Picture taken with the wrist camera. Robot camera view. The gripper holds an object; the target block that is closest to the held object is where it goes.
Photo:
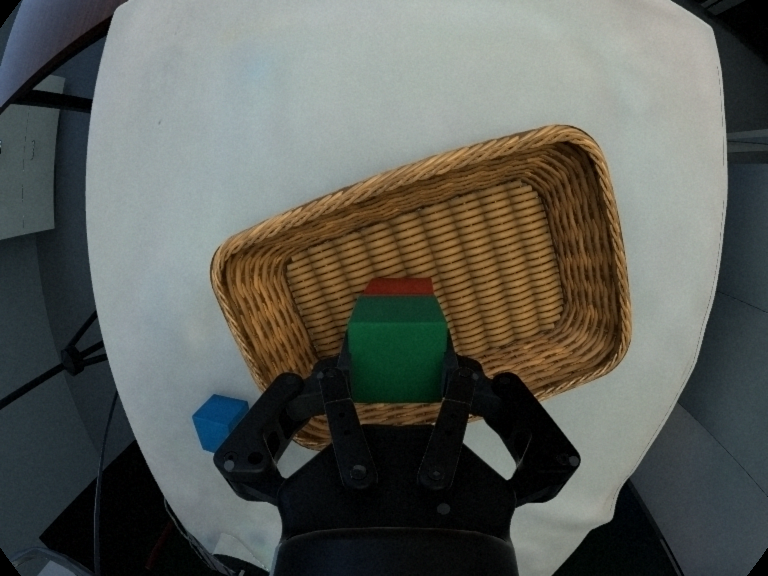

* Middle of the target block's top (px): [398, 328]
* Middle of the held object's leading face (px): [397, 330]
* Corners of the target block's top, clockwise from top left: [360, 294], [435, 293], [433, 360], [364, 360]
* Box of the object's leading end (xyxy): [358, 294, 436, 362]
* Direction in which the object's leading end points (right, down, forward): [0.04, -0.26, 0.97]
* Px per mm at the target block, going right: 1.5
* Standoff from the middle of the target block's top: 0.0084 m
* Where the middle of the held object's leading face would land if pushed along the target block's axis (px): [398, 325]
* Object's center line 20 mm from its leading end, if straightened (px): [395, 342]
